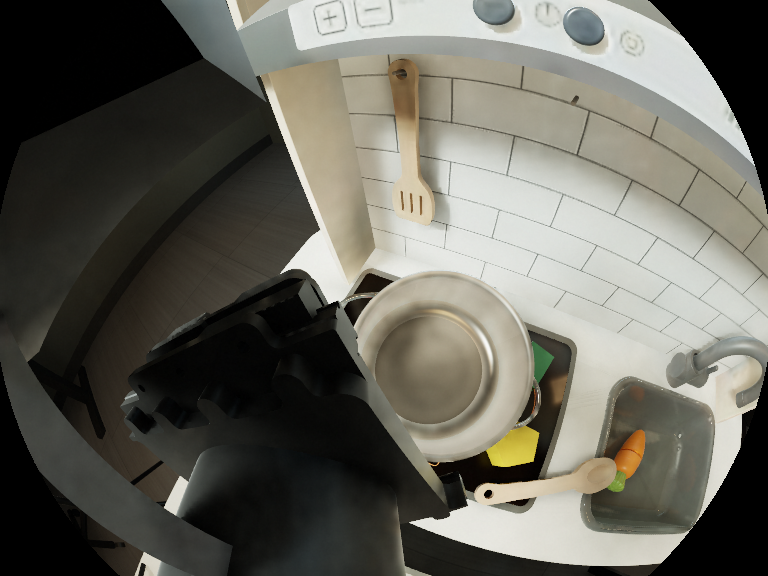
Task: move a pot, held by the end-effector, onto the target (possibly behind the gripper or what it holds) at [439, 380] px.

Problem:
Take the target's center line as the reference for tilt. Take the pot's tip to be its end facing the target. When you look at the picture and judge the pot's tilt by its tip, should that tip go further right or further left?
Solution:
The tip should go further right.
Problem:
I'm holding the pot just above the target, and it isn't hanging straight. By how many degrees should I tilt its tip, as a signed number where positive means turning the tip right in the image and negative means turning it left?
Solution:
9°
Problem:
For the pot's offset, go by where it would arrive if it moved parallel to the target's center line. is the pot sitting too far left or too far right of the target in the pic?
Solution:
too far left
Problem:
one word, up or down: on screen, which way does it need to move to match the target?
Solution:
up
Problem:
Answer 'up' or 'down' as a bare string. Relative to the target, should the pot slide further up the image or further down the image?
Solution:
up
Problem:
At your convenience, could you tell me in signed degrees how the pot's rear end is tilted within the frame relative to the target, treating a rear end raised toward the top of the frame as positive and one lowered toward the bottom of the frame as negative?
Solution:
-13°
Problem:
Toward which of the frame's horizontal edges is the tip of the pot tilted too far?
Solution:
Toward the top edge
